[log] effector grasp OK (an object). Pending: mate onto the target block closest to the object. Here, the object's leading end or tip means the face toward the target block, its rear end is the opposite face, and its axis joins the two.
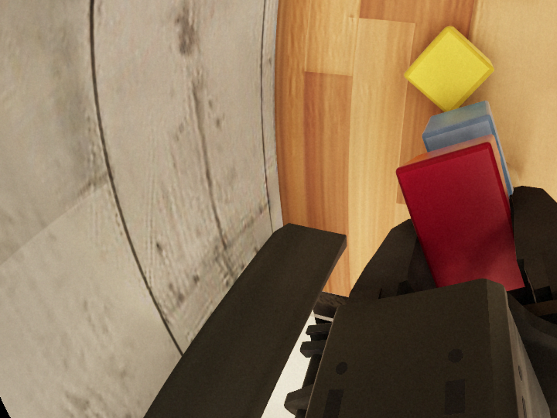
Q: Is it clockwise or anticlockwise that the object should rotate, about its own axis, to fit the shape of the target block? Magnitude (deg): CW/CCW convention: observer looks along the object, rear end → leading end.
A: clockwise, 0.5°
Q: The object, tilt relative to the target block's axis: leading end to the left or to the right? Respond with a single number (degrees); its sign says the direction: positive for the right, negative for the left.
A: 4.3
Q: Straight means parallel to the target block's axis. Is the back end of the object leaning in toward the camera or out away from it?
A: toward
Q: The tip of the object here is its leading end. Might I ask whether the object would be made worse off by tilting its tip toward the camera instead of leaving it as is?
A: No
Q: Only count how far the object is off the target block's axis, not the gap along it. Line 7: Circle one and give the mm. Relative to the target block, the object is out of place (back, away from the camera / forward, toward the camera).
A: Back, away from the camera, 5.0 mm
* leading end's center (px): (478, 221)
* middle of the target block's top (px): (477, 194)
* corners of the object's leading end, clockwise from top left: (417, 155), (493, 132), (534, 280), (464, 296)
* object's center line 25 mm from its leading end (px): (472, 247)
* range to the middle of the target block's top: 14.4 cm
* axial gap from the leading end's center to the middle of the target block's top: 0.0124 m
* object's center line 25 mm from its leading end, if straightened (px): (478, 262)
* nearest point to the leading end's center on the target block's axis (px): (477, 209)
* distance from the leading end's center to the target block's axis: 0.0050 m
